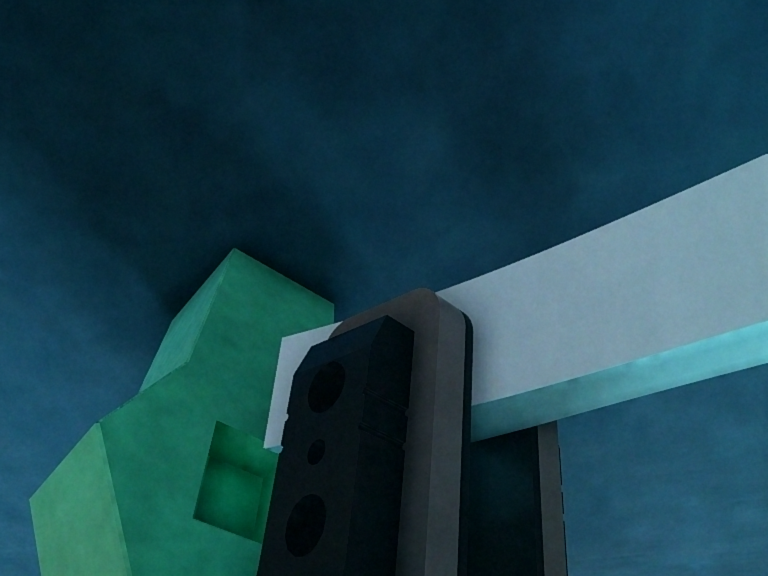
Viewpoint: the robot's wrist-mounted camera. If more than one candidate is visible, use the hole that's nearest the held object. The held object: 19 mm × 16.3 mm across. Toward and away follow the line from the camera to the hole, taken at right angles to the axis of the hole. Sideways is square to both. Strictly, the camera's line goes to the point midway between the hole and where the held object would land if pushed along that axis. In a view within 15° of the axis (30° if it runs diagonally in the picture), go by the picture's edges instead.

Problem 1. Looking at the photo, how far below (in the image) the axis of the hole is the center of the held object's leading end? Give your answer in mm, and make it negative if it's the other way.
-3.1
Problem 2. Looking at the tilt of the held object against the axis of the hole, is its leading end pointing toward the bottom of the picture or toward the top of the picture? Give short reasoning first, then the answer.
Leading end at (311, 407)
50 mm back along its center line: (584, 311)
If it were straight, that would be at (536, 220)
The difference has a component of 100.0 px toward the bottom of the picture
At about 8.16 px/mm, that's 100.0 / 8.16 = 12.3 mm
Its tail end leans asin(12.3 / 50) = 14° that way, so its leading end points toward the top of the picture
Answer: Up
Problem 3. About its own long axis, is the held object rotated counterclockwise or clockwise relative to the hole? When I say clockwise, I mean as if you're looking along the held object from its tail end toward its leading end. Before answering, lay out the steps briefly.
Across its leading end, its midline runs from (304, 463) to (318, 356)
Matched to the hole, that would run from (298, 461) to (323, 359)
So it's rolled about 8° counterclockwise
Answer: Counterclockwise
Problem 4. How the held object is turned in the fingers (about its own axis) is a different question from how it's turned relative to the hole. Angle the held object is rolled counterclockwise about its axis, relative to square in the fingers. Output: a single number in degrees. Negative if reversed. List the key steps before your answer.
Across its leading end, its midline runs from (304, 463) to (318, 356)
Square in the fingers, that would run from (304, 463) to (318, 356)
So it's rolled about 0°
Answer: 0
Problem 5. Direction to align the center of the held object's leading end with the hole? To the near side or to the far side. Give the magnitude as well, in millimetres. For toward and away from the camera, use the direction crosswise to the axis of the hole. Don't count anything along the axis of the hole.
0.8 mm to the far side
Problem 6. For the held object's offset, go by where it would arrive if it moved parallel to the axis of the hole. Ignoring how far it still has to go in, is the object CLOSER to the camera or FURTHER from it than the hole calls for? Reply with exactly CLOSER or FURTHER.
CLOSER
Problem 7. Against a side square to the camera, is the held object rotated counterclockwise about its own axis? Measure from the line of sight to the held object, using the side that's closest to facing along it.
No
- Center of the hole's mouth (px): (247, 483)
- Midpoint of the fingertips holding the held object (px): (437, 391)
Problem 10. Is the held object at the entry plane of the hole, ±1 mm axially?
No
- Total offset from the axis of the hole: 3.2 mm
